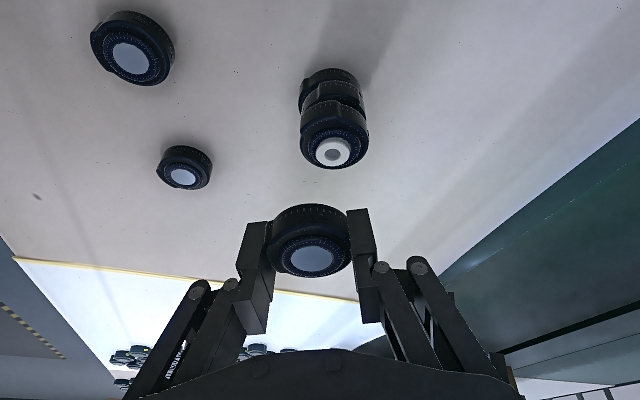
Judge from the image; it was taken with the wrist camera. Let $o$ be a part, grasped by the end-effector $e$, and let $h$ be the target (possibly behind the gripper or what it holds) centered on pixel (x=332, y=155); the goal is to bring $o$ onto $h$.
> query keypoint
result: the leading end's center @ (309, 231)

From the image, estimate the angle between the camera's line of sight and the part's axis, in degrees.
49°
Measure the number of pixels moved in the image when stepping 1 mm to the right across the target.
2.4
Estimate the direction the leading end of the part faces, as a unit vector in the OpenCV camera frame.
[-0.02, -0.69, 0.72]
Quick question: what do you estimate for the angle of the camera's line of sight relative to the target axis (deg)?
44°
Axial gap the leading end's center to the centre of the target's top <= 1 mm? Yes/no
no
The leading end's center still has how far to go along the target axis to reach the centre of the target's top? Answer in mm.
36.6 mm
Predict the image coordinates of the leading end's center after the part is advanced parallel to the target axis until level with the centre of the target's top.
(311, 158)
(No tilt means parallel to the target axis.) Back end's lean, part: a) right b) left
a
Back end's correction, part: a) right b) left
b
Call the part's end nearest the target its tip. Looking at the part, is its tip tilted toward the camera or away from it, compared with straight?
away
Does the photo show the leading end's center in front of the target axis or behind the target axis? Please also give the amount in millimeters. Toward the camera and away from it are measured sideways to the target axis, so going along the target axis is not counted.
behind, 2.2 mm
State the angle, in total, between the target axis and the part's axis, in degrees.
8°
